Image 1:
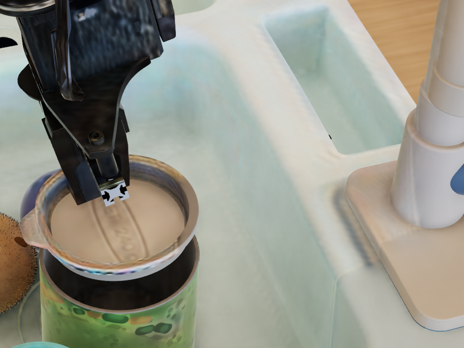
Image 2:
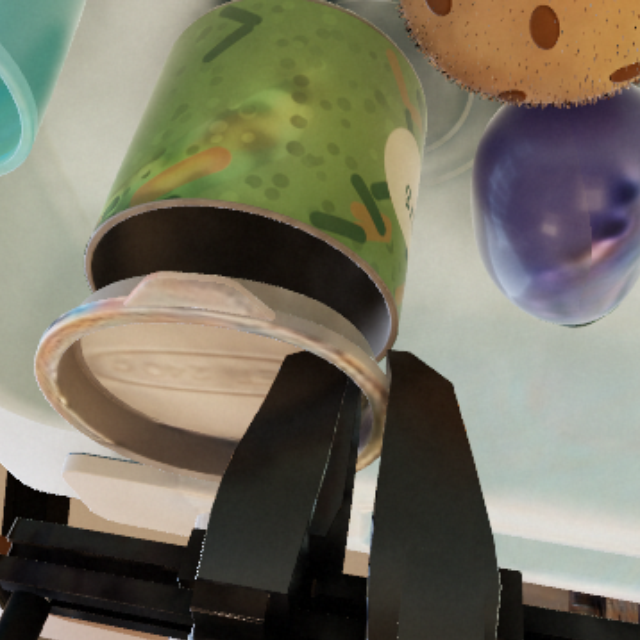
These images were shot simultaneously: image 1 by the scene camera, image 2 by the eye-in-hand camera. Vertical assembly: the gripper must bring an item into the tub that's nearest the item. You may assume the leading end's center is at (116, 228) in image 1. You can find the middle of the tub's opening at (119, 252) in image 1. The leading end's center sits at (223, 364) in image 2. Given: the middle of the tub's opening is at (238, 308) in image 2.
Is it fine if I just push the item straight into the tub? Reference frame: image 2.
No. Tilt the item's tail end 3° left and 4° to the far side, pivoting on its leading end. Shift the item 1.3 mm to the far side. Then slide it straight in.
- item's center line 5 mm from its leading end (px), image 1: (115, 219)
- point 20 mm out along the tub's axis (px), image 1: (120, 217)
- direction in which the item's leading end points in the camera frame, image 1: [0.01, 0.74, 0.67]
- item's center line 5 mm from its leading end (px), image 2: (218, 388)
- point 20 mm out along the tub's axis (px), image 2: (212, 397)
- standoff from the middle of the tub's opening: 13.6 mm
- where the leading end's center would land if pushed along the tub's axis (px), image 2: (240, 305)
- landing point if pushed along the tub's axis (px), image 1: (116, 252)
